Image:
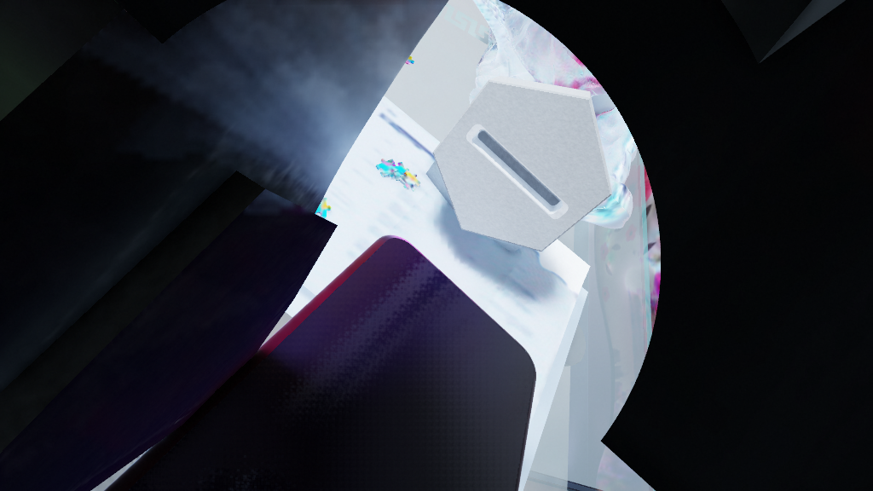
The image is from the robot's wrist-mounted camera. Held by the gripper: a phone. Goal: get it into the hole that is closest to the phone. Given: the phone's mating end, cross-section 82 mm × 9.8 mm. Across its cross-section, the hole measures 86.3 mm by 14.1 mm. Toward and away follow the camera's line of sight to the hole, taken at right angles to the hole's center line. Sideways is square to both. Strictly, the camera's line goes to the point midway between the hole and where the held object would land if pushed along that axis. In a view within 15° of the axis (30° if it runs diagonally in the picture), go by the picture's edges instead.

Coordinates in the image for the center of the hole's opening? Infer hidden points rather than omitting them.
[517, 172]
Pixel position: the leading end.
[462, 299]
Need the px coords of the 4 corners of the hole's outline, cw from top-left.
[481, 127], [565, 204], [551, 216], [469, 141]
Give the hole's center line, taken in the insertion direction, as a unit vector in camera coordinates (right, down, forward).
[0.33, -0.44, 0.83]
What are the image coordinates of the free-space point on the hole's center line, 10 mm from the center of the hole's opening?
[515, 176]
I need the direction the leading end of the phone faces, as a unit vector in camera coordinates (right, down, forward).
[0.34, -0.44, 0.83]
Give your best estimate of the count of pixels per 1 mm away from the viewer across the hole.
1.3
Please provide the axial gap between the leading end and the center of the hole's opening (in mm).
165.2 mm
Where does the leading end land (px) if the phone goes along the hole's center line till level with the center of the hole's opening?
[521, 179]
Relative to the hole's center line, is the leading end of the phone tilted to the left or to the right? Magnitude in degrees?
right, 0.4°
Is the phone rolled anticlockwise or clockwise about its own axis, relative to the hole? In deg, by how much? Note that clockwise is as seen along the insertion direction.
clockwise, 1.2°
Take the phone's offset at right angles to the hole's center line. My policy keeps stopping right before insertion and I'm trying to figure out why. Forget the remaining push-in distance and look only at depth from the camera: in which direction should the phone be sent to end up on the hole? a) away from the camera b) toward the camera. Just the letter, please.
b
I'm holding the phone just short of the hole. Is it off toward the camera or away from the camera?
It's off away from the camera.
